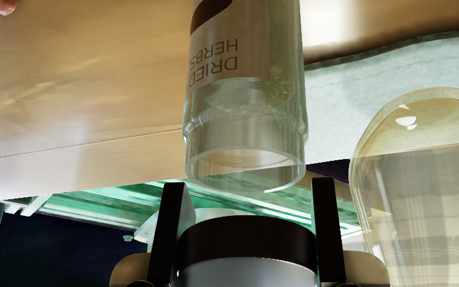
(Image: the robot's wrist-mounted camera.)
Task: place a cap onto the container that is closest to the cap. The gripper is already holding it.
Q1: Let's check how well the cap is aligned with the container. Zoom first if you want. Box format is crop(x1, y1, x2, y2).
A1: crop(170, 87, 370, 287)
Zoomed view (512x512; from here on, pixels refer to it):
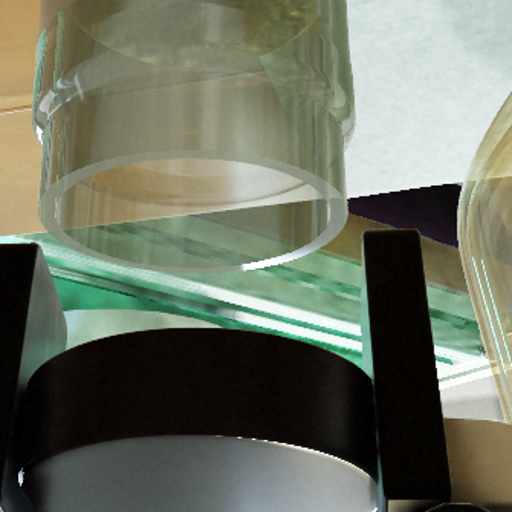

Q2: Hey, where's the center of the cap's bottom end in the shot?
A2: (201, 402)

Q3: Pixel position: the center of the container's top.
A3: (192, 219)

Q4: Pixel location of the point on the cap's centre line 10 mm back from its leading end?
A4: (200, 481)

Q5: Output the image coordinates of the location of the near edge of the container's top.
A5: (191, 149)

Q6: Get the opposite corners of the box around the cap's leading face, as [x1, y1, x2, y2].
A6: [27, 325, 379, 462]

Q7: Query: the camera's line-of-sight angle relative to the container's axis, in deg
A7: 67

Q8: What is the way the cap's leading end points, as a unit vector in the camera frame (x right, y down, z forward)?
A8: [0.03, -0.82, 0.57]

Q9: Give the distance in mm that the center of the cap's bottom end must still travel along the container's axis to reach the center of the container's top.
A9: 20.2 mm

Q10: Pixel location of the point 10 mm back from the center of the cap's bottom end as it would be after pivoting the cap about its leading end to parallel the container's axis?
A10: (201, 484)

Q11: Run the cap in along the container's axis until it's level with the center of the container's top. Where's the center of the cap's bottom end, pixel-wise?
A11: (202, 252)

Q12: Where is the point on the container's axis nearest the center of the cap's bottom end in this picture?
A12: (190, 378)

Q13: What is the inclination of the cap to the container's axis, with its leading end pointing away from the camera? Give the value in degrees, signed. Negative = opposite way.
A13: 8

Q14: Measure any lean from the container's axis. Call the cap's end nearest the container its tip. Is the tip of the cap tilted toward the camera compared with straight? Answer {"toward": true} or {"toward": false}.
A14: {"toward": false}

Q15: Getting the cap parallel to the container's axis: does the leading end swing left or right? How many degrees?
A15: 0°

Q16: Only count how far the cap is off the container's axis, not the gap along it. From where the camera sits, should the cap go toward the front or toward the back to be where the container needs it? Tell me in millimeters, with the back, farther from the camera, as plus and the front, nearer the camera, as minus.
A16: -11.2 mm
